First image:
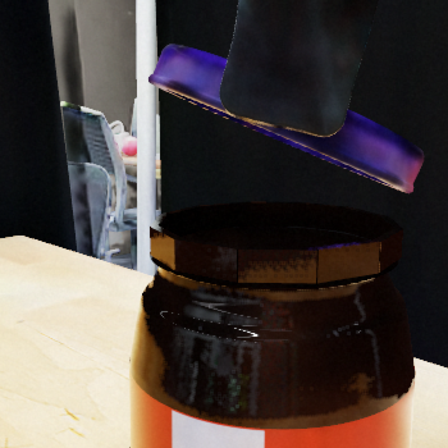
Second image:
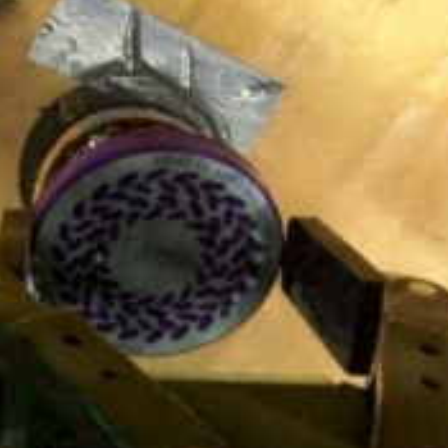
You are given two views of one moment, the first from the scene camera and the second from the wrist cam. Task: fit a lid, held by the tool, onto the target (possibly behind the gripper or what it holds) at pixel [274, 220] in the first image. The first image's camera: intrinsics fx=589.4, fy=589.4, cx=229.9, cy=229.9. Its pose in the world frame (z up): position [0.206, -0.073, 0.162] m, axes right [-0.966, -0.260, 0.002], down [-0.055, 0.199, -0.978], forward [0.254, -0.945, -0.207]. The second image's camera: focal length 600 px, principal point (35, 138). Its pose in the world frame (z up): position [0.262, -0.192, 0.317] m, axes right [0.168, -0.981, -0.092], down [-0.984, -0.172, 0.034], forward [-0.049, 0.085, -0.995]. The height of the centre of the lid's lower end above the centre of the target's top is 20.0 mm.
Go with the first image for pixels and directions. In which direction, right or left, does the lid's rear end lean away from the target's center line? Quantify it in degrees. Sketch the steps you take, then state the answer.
Leading end at (278, 138)
10 mm back along its center line: (295, 98)
If it were straight, that would be at (279, 95)
The difference has a component of 16.3 px right
At about 4.26 px/mm, that's 16.3 / 4.26 = 3.8 mm
Its rear end leans asin(3.8 / 10) = 22° that way, so its leading end points left
Answer: 22° right
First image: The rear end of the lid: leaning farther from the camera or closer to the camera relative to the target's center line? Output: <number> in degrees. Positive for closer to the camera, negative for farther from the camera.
-4
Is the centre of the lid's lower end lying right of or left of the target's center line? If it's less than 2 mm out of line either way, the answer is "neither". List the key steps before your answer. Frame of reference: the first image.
Leading end at (278, 138), target at (274, 220)
Gap along the axis ≈ 20.0 mm
Pushed straight on, it lands at (276, 220)
Its miss has a component of 2.1 px right
Scale that way ≈ 4.09 px/mm
Offset = 2.1 / 4.09 = 0.5 mm
Answer: neither
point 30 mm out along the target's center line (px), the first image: (277, 95)
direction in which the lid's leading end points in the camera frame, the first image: [-0.39, 0.91, 0.15]
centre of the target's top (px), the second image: (142, 226)
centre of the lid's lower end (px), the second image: (150, 241)
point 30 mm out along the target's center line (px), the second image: (152, 247)
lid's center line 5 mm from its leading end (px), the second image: (153, 252)
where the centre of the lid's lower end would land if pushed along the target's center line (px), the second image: (143, 227)
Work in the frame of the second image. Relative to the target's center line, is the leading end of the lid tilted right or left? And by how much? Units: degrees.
4° left
